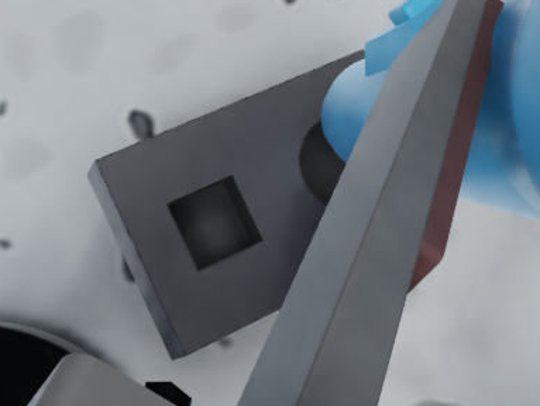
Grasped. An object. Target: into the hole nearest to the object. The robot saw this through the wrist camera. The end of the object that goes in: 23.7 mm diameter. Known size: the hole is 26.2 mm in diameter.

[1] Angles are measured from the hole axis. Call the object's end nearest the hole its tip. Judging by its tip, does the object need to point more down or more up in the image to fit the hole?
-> down
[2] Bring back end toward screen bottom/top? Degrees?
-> Toward screen top, 13°
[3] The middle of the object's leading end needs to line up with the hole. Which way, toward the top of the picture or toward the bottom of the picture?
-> Down
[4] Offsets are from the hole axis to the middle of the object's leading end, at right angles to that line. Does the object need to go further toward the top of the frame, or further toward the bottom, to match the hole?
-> Further toward the bottom
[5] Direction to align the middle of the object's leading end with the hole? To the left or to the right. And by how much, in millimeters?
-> 2.8 mm left
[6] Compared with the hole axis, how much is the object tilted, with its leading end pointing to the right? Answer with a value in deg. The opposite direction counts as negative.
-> 6
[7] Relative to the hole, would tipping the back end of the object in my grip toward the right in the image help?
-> Yes
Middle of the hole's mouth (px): (347, 162)
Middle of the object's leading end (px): (362, 117)
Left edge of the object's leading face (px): (319, 114)
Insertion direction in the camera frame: [-0.30, 0.24, 0.92]
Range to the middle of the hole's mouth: 30.8 cm
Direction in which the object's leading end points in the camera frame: [-0.19, 0.01, 0.98]
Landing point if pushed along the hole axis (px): (356, 121)
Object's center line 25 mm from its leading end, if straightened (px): (395, 92)
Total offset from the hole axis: 11.6 mm
